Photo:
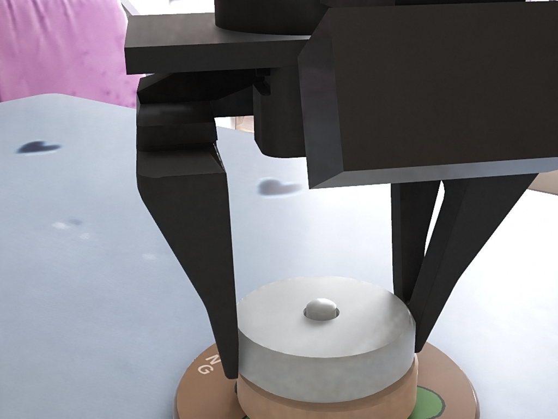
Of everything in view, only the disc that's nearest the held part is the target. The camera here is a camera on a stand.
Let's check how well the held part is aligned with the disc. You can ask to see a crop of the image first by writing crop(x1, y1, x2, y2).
crop(150, 109, 460, 419)
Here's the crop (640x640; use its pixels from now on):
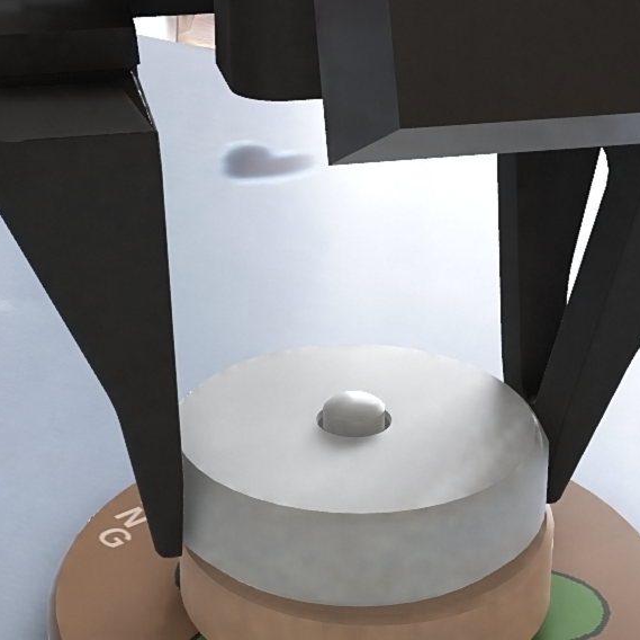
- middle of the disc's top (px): [364, 505]
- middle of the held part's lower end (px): [353, 508]
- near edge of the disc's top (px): [363, 620]
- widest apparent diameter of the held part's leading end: 359 px
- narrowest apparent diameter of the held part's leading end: 187 px
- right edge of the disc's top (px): [554, 510]
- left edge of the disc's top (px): [177, 501]
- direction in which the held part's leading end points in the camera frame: [0.02, 0.94, 0.34]
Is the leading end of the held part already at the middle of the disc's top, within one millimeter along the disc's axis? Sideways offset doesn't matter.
yes
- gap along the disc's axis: 0.7 mm
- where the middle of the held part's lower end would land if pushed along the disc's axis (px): [353, 512]
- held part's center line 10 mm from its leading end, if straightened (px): [354, 450]
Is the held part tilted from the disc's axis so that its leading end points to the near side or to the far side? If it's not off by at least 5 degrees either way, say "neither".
neither
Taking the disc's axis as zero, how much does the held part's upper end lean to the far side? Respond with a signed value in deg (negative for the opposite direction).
+1.2
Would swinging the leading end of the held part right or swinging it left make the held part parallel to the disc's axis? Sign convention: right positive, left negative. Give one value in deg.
-0.3
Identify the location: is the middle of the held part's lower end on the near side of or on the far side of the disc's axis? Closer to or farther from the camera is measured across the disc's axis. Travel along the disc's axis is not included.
near side
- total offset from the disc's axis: 2.5 mm
